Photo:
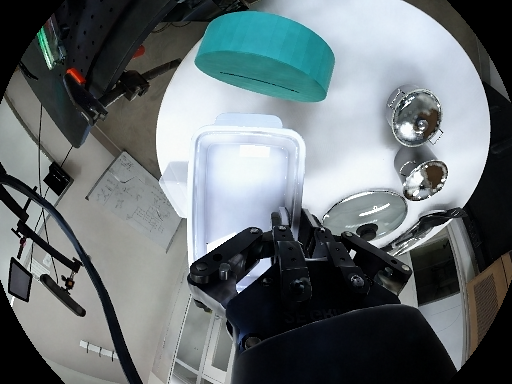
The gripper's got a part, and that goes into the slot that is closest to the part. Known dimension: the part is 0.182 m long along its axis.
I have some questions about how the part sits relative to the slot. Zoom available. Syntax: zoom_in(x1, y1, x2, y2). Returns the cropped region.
zoom_in(70, 30, 380, 340)
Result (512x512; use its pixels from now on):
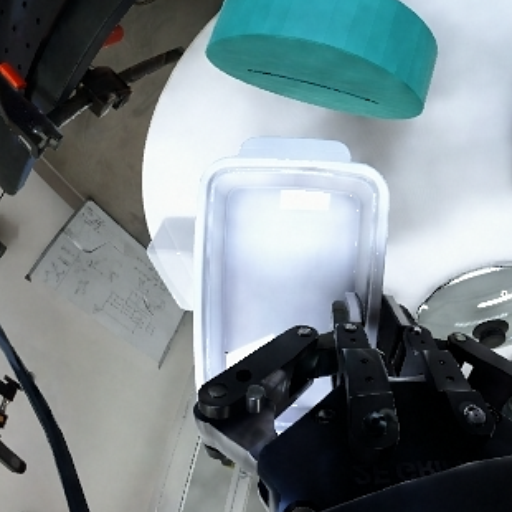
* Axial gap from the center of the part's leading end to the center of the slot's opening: 33.3 mm
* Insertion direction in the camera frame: [0.27, -0.91, -0.31]
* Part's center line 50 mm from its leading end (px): (288, 232)
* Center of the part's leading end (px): (295, 137)
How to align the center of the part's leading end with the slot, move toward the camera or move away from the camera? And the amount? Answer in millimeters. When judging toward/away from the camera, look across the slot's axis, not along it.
Can't tell exactly from this view: probably between 7.0 mm away and 23.0 mm away. I'd look again from closer, or from another side.
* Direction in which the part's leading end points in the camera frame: [0.07, -0.99, -0.10]
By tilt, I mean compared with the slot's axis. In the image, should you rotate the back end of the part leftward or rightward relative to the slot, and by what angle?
Leftward, 11°
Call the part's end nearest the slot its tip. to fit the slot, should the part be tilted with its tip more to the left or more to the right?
right
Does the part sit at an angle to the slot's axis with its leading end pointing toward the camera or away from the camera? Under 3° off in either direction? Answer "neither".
Away
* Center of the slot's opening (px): (313, 83)
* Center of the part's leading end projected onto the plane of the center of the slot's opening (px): (313, 79)
